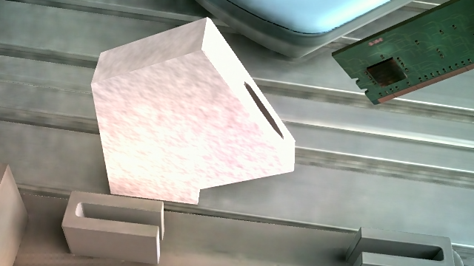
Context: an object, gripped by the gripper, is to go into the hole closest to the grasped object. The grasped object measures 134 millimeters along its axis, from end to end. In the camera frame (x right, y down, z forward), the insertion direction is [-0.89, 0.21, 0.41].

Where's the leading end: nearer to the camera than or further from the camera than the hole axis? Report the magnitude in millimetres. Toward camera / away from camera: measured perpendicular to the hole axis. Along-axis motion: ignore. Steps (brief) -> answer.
Leading end at (353, 80), hole at (265, 112)
Gap along the axis ≈ 33.1 mm
Pushed straight in, it lands at (267, 102)
Its miss has a component of 5.1 px further from the camera
Scale that way ≈ 0.97 px/mm
Offset = 5.1 / 0.97 = 5.3 mm
Answer: 5.3 mm further
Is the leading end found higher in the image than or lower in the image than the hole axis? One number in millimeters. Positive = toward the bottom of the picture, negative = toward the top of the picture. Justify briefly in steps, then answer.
Leading end at (353, 80), hole at (265, 112)
Gap along the axis ≈ 33.1 mm
Pushed straight in, it lands at (267, 102)
Its miss has a component of 9.1 px toward the top of the picture
Scale that way ≈ 2.7 px/mm
Offset = 9.1 / 2.7 = 3.4 mm
Answer: -3.4
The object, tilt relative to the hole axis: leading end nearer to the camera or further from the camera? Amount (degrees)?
8° further
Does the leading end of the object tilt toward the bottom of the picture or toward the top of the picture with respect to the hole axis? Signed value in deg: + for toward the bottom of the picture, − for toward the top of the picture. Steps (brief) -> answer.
Leading end at (353, 80)
30 mm back along its center line: (437, 46)
If it were straight, that would be at (442, 58)
The difference has a component of 12.1 px toward the top of the picture
At about 3.08 px/mm, that's 12.1 / 3.08 = 3.9 mm
Its back end leans asin(3.9 / 30) = 7° that way, so its leading end points toward the bottom of the picture
Answer: 7
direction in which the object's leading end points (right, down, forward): [-0.79, 0.31, 0.53]
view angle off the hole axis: 69°
